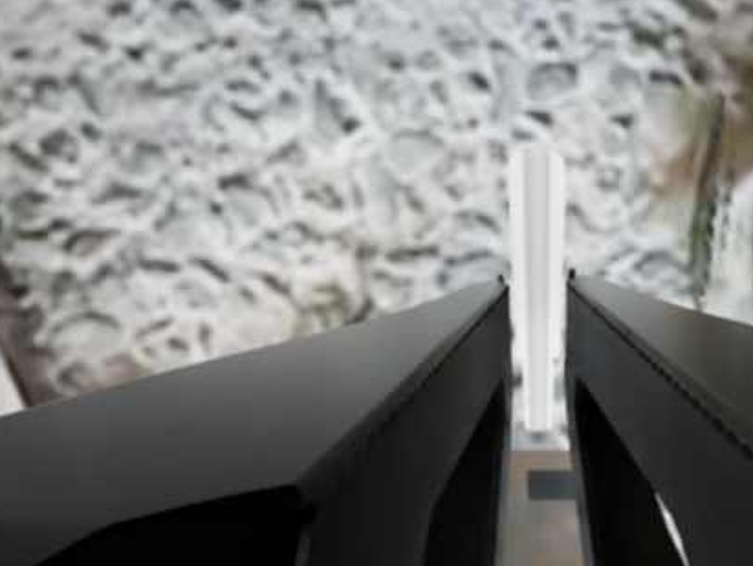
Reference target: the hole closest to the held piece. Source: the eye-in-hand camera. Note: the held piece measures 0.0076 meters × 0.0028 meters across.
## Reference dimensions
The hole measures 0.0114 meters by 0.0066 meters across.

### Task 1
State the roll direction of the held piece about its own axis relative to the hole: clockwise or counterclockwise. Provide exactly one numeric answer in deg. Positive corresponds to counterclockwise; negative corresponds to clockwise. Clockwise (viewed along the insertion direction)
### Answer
0
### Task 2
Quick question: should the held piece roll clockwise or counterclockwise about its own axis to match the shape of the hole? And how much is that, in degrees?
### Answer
0°
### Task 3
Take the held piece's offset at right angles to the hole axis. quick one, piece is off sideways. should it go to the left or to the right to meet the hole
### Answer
to the right
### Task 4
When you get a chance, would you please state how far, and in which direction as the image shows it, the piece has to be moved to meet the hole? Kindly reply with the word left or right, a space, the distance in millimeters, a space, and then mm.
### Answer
right 3.1 mm
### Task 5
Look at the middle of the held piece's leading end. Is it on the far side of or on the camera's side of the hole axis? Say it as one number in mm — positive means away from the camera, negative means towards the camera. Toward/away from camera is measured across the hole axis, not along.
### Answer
2.9
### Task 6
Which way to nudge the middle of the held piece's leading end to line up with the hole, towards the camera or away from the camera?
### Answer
Towards
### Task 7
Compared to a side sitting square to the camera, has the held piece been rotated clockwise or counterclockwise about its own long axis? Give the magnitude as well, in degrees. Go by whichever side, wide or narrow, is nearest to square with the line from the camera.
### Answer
Counterclockwise, 2°
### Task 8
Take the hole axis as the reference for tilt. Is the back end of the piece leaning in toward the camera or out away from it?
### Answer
toward
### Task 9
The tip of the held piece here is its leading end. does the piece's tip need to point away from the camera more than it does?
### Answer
no
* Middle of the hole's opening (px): x=552, y=484
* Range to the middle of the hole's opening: 13.1 cm
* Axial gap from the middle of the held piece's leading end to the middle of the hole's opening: 18.7 mm
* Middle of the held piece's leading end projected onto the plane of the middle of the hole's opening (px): x=539, y=470
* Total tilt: 3°
